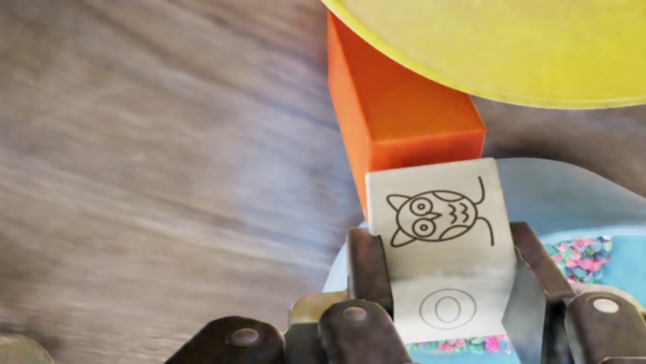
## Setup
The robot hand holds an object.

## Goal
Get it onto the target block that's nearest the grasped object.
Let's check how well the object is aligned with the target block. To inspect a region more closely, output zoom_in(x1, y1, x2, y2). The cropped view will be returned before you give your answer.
zoom_in(310, 70, 580, 340)
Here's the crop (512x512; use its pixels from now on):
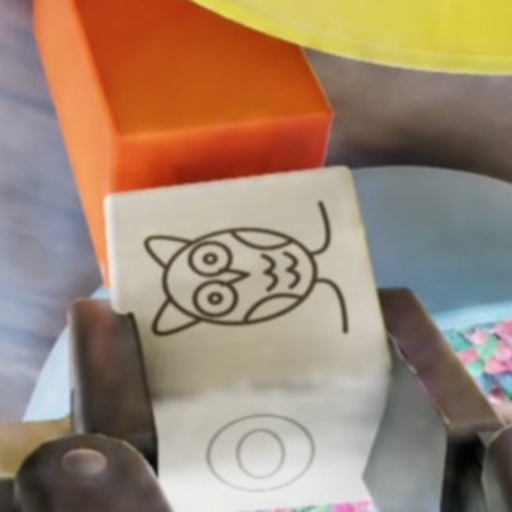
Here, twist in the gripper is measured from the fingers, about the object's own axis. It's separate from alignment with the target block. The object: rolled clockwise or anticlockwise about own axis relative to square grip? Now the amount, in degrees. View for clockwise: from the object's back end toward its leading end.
Anticlockwise, 10°
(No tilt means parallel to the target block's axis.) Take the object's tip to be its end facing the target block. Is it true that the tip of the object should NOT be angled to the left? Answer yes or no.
no
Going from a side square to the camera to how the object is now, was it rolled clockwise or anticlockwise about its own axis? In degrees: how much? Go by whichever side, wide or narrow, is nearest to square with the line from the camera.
Clockwise, 2°
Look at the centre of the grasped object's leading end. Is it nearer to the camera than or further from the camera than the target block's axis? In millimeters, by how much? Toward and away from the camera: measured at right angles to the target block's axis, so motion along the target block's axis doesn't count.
Further, 0.8 mm
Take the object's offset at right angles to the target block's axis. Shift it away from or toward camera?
Toward
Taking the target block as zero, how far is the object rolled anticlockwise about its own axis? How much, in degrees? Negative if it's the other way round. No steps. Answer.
10
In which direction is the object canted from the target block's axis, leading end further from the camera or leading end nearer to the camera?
Nearer
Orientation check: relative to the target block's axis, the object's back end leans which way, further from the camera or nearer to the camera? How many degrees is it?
Further, 3°
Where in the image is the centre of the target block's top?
(215, 207)
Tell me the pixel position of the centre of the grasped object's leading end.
(231, 249)
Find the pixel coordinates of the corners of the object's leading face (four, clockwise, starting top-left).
(102, 190), (349, 160), (347, 302), (129, 326)
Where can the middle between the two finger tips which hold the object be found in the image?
(233, 368)
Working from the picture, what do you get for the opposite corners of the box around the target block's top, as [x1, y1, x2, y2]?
[105, 111, 337, 295]
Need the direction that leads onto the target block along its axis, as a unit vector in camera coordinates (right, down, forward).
[-0.16, -0.69, 0.70]
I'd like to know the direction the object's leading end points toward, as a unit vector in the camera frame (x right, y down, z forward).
[-0.02, -0.78, 0.63]
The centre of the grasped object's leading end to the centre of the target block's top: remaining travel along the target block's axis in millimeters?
7.1 mm
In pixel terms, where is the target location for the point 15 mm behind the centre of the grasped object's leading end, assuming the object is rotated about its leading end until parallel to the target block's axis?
(264, 337)
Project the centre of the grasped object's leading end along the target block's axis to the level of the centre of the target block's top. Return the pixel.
(217, 211)
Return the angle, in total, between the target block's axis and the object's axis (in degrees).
11°
